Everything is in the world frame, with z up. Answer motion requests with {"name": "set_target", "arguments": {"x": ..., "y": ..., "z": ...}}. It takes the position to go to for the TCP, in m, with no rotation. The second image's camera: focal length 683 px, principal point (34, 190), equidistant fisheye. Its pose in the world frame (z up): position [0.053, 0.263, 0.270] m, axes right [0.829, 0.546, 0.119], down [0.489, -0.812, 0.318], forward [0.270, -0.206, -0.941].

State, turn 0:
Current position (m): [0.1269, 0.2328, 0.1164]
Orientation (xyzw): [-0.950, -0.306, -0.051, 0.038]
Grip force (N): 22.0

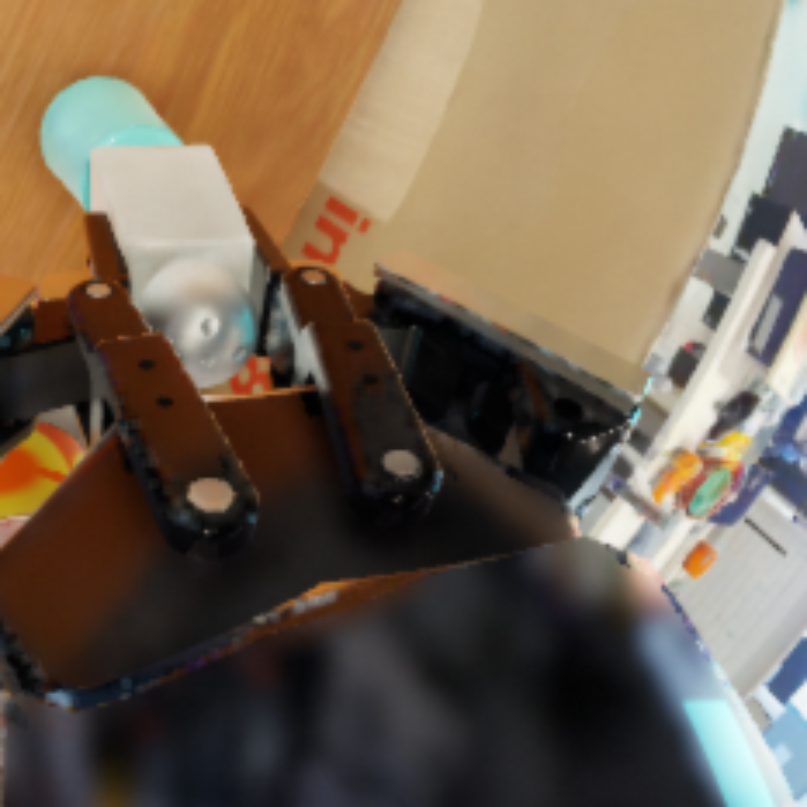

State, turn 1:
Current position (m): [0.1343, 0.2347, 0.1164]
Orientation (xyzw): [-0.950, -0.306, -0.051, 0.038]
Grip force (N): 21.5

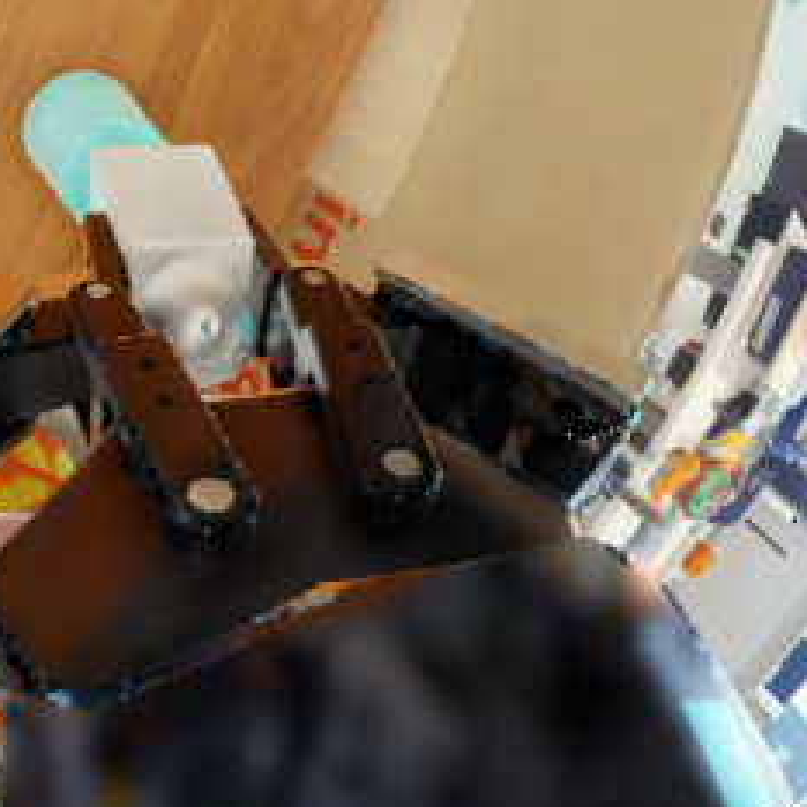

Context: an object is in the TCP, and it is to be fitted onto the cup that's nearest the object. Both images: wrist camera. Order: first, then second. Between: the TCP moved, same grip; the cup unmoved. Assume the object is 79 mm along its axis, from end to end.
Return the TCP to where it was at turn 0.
{"name": "set_target", "arguments": {"x": 0.1269, "y": 0.2328, "z": 0.1164}}
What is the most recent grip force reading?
21.5 N
